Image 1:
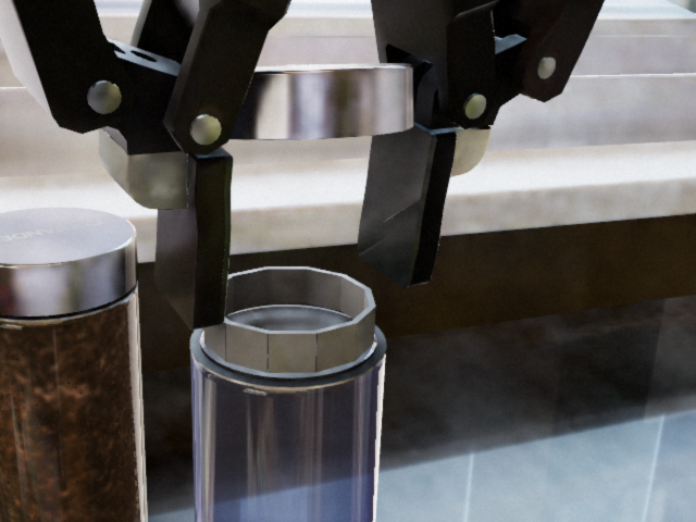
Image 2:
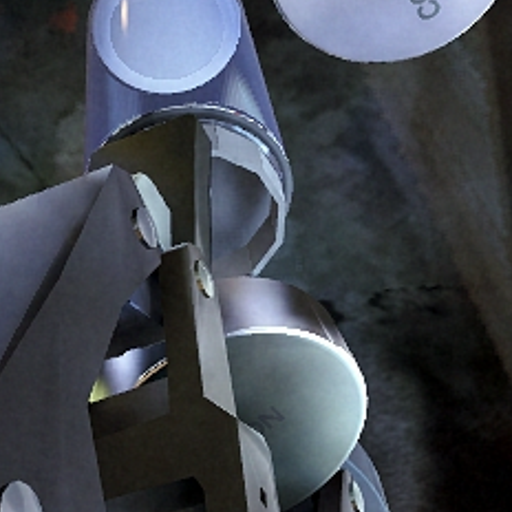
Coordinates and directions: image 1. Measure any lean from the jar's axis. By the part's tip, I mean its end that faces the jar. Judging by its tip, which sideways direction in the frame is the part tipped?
Right
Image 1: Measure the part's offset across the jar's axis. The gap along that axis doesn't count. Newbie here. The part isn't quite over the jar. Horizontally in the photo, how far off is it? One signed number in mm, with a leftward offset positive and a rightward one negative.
-3 mm
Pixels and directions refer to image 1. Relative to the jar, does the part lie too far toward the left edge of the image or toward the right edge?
It lies too far toward the right edge.
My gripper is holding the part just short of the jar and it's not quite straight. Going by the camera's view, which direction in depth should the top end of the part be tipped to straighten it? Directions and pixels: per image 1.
Toward the camera
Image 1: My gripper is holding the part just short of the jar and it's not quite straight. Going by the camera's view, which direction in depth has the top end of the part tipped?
Away from the camera
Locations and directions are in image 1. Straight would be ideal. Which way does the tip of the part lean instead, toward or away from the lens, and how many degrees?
Toward the lens, 8°
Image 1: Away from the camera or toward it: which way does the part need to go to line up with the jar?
toward
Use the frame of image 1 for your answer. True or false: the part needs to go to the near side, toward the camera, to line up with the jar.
True
